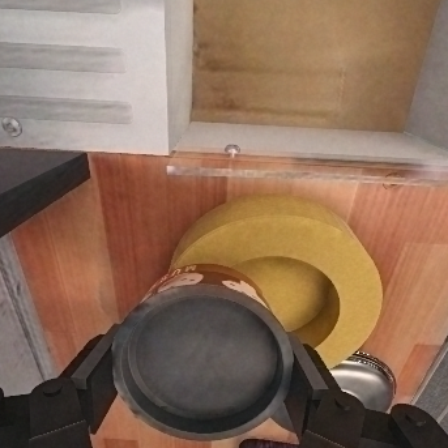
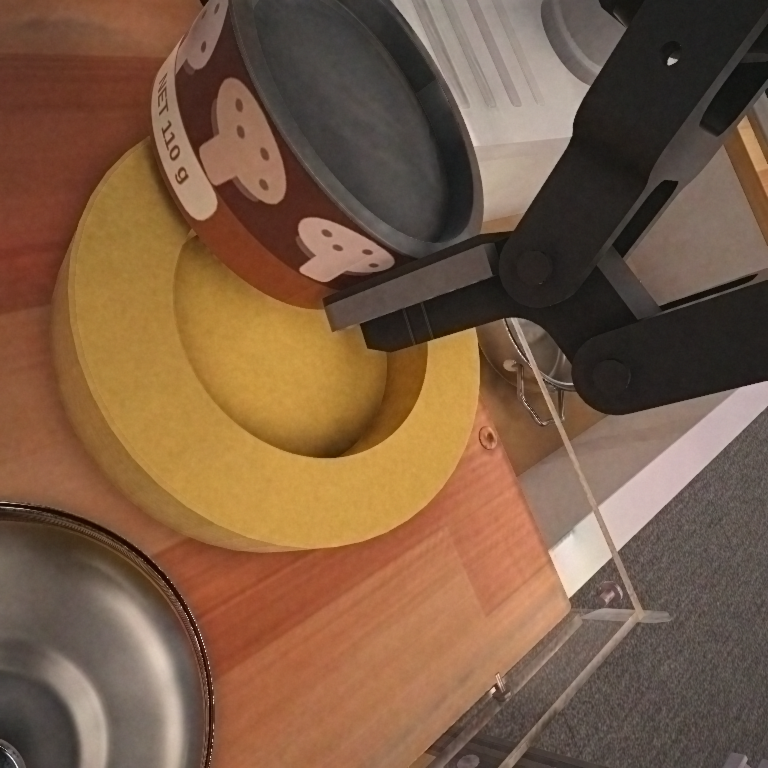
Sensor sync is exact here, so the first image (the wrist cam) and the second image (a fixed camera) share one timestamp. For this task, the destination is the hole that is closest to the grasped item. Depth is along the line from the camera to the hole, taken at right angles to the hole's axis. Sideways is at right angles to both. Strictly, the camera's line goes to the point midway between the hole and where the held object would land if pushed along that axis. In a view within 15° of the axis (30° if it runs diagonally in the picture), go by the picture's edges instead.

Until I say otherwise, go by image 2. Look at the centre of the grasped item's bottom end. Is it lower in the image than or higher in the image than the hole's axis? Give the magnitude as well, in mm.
28 mm higher

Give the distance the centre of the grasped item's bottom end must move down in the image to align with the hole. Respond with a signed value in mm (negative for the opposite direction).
28

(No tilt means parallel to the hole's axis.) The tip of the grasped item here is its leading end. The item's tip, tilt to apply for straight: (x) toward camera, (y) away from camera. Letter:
y
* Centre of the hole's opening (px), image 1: (269, 314)
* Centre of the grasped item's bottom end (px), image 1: (205, 326)
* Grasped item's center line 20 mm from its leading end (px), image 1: (203, 352)
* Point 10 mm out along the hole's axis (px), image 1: (271, 329)
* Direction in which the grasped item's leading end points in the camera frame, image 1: [0.02, -0.30, 0.95]
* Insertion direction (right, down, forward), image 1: [0.04, -0.52, 0.86]
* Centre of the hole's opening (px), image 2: (316, 316)
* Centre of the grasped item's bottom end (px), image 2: (279, 179)
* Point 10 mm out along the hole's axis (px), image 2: (338, 301)
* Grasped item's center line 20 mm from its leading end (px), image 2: (342, 129)
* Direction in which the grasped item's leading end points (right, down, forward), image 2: [-0.73, 0.30, 0.61]
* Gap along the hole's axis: 9 mm
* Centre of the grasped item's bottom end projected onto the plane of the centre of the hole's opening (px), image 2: (261, 199)
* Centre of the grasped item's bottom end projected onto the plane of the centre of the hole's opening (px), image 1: (207, 312)

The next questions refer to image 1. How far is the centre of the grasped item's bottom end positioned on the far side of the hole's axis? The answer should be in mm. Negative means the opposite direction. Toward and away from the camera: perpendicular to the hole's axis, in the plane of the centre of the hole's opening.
-2

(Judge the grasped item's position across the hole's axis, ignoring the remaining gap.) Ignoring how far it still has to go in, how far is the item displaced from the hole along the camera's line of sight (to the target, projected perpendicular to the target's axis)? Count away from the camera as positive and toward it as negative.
-2 mm
